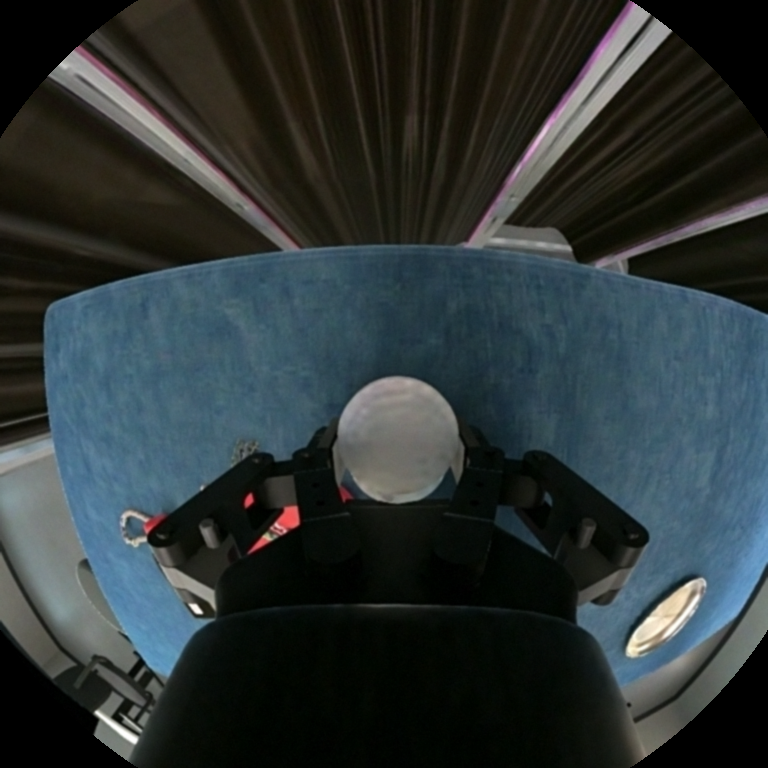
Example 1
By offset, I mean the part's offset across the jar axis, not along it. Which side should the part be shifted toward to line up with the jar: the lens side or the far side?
the far side
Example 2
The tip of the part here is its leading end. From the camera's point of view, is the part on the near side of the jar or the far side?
The near side.
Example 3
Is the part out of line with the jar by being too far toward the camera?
Yes
